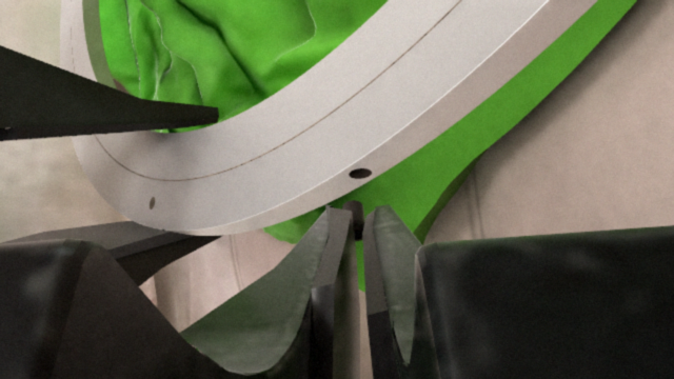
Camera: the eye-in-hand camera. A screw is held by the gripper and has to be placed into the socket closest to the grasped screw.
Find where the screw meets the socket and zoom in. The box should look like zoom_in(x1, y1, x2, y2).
zoom_in(300, 160, 430, 290)
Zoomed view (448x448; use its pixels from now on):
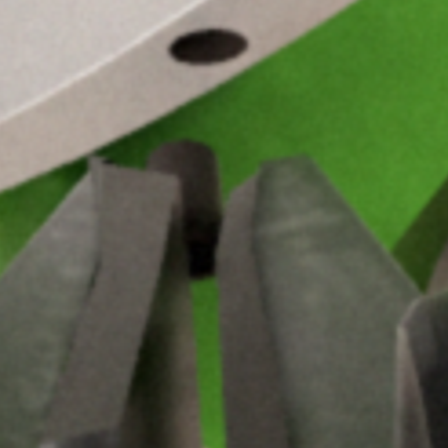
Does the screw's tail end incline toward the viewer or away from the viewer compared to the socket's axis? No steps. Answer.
Toward
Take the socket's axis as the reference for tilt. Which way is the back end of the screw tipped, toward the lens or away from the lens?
Toward the lens
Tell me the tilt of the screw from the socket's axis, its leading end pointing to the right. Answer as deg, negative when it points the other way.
-1
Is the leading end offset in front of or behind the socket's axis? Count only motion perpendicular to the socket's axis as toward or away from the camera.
Behind
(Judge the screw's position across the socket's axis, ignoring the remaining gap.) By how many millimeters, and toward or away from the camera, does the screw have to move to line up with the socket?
5 mm toward the camera.
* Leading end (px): (182, 164)
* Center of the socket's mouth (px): (208, 47)
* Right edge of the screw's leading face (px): (218, 160)
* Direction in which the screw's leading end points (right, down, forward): [-0.06, -0.71, 0.70]
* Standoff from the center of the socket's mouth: 5 mm
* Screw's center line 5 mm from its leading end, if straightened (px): (189, 246)
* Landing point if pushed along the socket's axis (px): (175, 90)
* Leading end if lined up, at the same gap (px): (215, 123)
